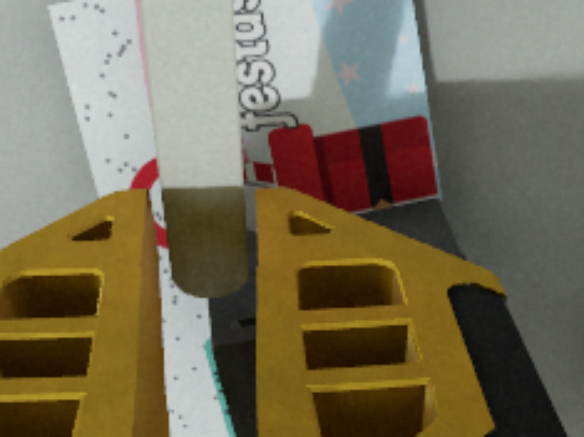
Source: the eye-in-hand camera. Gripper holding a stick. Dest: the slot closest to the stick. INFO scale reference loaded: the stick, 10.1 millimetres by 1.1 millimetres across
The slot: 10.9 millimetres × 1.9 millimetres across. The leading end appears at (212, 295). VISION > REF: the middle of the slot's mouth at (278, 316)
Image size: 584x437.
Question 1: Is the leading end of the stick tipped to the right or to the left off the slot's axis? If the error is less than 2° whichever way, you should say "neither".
Left

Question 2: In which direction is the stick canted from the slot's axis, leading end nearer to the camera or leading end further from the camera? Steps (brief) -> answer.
If it were straight, the stick would be seen about 56° from end-on
It's seen about 40° from end-on
Its tail end leans 56 - 40 = 16° nearer to the camera, so its leading end points further from the camera
Answer: Further

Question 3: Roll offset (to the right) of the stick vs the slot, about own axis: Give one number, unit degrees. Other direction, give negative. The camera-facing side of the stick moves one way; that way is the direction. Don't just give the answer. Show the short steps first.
Across its leading end, its midline runs from (185, 297) to (239, 293)
Matched to the slot, that would run from (185, 298) to (239, 292)
So it's rolled about 2° to the left
Answer: -2
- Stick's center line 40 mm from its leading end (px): (191, 65)
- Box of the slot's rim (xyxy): [238, 304, 318, 327]
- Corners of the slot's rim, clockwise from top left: (238, 320), (317, 304), (318, 312), (239, 327)
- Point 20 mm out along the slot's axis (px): (250, 191)
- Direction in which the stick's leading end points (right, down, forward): [0.00, 0.84, 0.55]
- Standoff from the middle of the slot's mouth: 5.4 mm
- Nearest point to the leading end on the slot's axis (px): (271, 283)
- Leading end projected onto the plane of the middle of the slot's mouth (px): (220, 327)
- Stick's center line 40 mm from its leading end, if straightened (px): (146, 22)
